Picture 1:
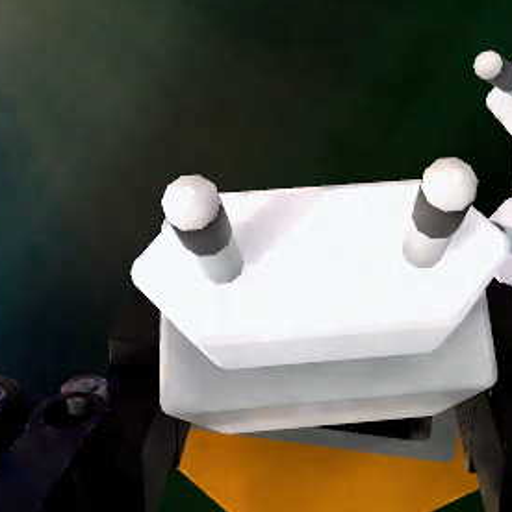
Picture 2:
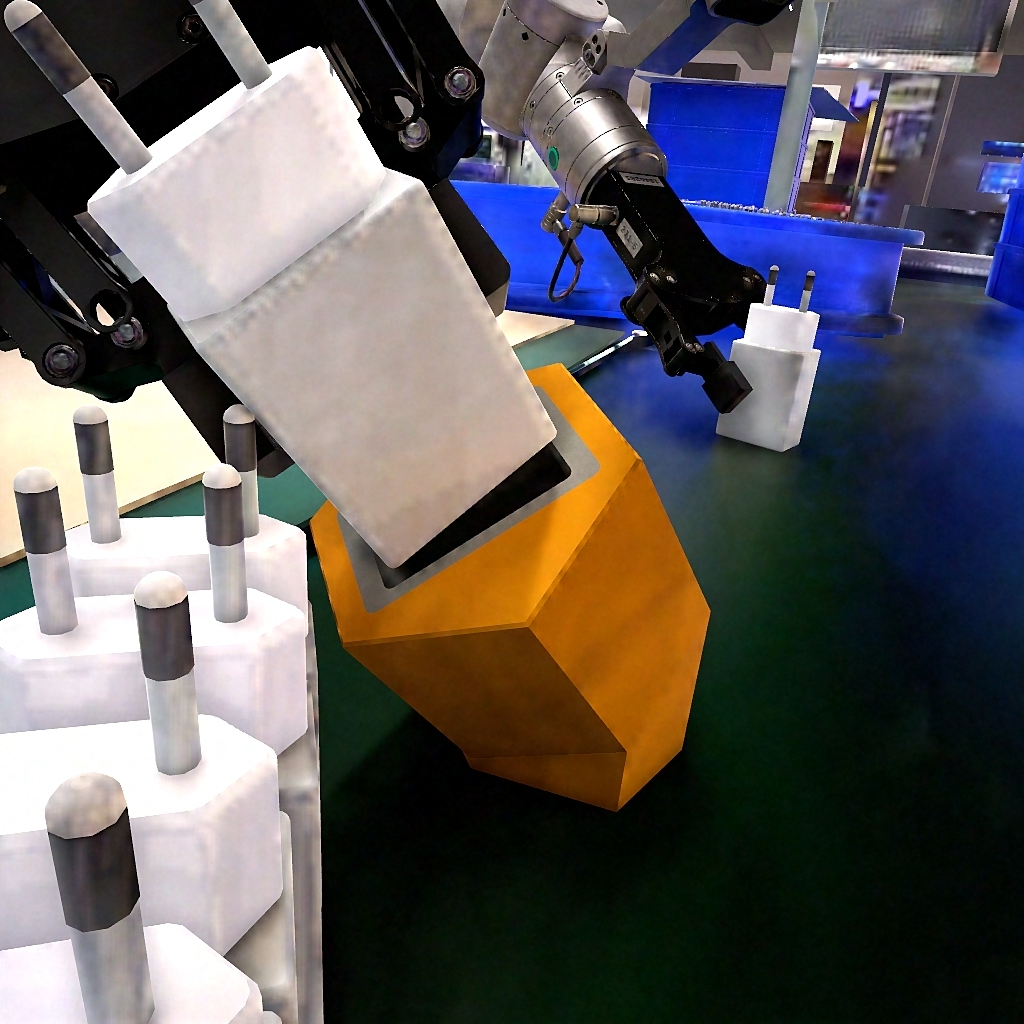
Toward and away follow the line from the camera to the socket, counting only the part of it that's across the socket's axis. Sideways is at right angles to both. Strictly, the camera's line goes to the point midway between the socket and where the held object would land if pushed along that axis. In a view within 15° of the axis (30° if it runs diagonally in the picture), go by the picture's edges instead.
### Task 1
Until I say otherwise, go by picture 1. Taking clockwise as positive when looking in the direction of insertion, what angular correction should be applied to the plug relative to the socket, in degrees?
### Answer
12°
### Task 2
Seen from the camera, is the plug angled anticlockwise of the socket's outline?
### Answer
Yes
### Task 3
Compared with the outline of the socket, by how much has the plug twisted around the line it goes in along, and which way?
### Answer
Anticlockwise, 12°.
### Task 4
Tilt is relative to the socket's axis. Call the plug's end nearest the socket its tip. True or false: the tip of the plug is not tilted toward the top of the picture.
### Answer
False
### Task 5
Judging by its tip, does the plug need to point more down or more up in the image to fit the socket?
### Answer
down
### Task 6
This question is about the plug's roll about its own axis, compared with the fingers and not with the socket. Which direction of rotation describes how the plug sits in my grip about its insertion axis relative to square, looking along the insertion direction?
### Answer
Counterclockwise
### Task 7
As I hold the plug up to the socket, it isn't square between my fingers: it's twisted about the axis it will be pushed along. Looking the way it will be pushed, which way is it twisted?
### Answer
Counterclockwise
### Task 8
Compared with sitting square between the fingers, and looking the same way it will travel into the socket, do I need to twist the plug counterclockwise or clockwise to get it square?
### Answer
clockwise
